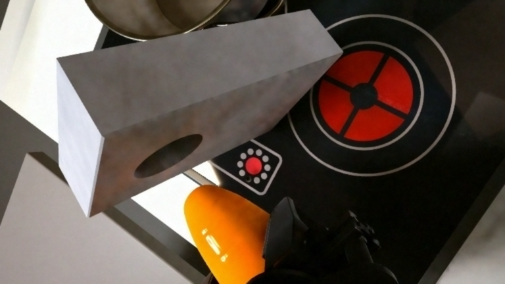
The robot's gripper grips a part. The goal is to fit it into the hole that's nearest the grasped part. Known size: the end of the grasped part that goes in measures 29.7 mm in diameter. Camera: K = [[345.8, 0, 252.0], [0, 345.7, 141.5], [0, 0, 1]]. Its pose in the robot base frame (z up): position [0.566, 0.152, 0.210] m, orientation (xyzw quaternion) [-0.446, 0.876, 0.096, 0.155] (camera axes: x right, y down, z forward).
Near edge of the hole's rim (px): (163, 146)
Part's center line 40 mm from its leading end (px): (258, 259)
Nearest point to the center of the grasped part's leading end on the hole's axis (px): (188, 187)
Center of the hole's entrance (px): (169, 156)
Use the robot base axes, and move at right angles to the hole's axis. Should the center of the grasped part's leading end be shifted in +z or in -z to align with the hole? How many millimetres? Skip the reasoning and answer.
+z, 11.2 mm
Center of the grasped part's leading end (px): (191, 192)
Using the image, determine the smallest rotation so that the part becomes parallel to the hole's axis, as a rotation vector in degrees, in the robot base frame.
[0, 7, -10]
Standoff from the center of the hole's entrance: 14.9 mm
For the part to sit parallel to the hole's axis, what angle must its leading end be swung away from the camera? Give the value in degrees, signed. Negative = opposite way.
0.7
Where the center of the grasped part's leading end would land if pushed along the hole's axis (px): (174, 163)
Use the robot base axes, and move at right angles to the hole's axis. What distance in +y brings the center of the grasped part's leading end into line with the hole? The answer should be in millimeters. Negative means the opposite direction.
-6.8
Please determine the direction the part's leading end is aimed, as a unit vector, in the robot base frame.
[0.98, 0.17, 0.12]
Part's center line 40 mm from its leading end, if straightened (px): (242, 273)
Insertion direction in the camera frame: [-0.55, -0.81, 0.19]
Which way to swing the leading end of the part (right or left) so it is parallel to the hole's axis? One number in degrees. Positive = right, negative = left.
12.0
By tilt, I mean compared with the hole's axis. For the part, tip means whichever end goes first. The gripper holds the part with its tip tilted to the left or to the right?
The tip is tilted to the left.
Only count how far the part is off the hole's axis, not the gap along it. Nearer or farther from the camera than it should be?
farther
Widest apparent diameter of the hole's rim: 79 px
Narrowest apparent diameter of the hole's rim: 21 px
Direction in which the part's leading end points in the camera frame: [-0.71, -0.69, 0.13]
